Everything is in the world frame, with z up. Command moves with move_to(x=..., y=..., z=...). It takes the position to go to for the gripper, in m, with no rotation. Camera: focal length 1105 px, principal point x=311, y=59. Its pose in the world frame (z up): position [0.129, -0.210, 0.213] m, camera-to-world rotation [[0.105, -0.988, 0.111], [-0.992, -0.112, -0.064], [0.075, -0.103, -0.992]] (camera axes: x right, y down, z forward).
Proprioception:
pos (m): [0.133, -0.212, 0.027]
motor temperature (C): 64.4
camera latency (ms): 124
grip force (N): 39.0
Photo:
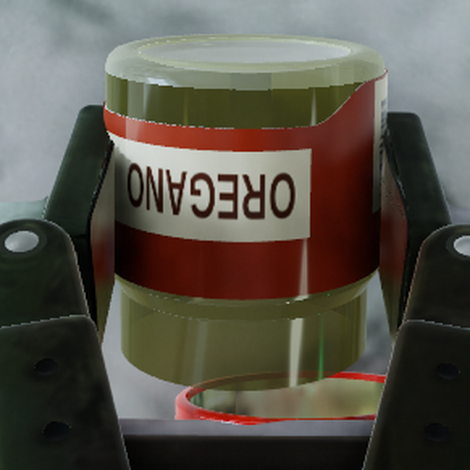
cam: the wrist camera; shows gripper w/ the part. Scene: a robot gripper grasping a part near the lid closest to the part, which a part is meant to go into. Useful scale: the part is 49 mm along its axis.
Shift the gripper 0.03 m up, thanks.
move_to(x=0.133, y=-0.212, z=0.057)
